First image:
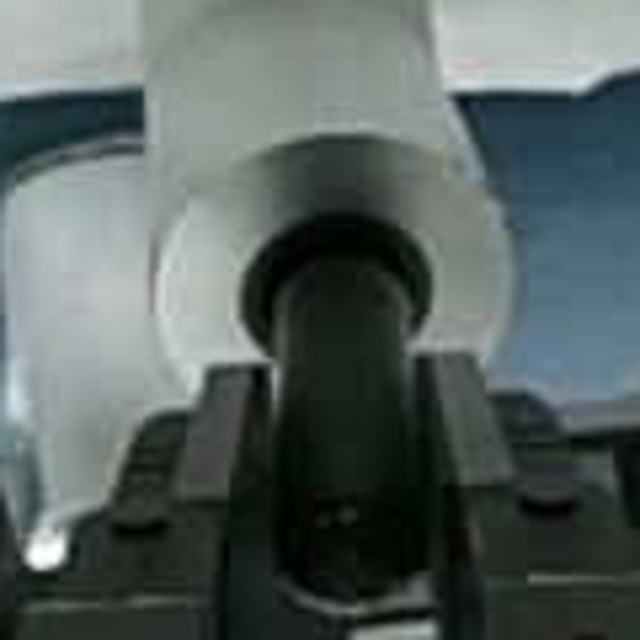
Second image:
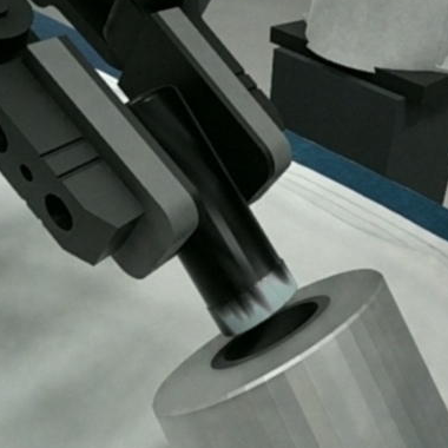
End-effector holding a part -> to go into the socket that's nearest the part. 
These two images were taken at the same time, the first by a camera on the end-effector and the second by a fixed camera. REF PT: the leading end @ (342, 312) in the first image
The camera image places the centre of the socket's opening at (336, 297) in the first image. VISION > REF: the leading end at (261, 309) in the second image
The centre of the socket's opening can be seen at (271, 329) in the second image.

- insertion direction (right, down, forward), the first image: [-0.11, -0.54, 0.84]
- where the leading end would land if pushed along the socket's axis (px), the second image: (270, 329)

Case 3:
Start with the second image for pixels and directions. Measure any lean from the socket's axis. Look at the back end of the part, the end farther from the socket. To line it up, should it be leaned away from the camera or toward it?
Away
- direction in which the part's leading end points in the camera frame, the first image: [-0.01, -0.54, 0.84]
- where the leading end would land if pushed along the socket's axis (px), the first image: (338, 294)
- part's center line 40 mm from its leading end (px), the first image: (351, 532)

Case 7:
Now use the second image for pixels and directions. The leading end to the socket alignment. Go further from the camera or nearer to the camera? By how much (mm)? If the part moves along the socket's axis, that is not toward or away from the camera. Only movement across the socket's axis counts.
0 mm
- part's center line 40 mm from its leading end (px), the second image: (149, 123)
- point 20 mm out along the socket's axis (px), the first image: (358, 392)

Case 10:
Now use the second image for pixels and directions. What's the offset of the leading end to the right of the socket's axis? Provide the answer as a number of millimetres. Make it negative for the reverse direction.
0

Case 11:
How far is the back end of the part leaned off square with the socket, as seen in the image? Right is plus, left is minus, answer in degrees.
-5°

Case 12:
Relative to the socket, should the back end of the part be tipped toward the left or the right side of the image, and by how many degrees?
Toward the right side, 5 degrees

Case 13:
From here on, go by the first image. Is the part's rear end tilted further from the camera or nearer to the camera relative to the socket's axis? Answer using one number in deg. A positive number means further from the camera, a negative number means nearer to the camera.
-1
